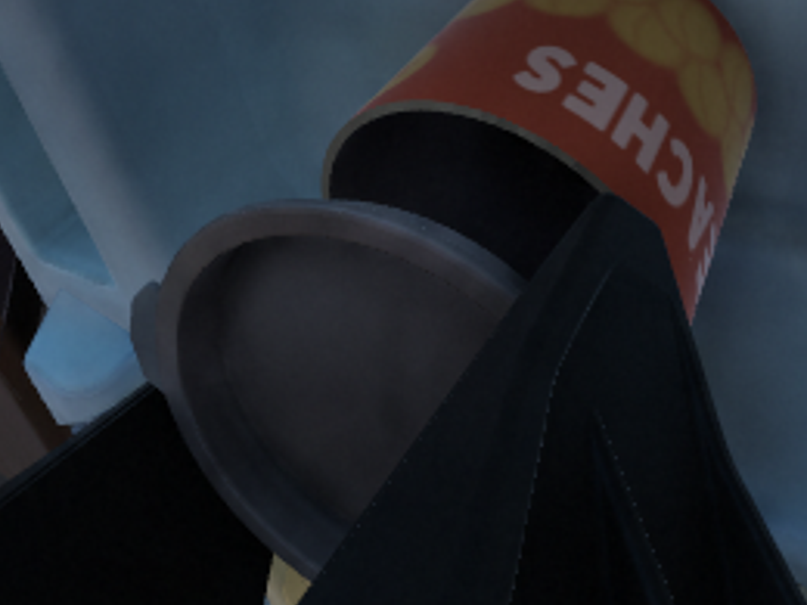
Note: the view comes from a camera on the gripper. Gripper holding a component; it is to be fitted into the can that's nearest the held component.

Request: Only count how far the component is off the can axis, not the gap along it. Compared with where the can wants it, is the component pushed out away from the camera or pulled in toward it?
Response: Pulled in
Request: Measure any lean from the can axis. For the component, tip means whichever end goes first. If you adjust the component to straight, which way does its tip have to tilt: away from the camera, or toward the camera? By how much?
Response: Toward the camera, 12 degrees
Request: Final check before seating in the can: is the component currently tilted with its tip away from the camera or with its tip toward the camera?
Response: It is tilted with its tip 12° away from the camera.
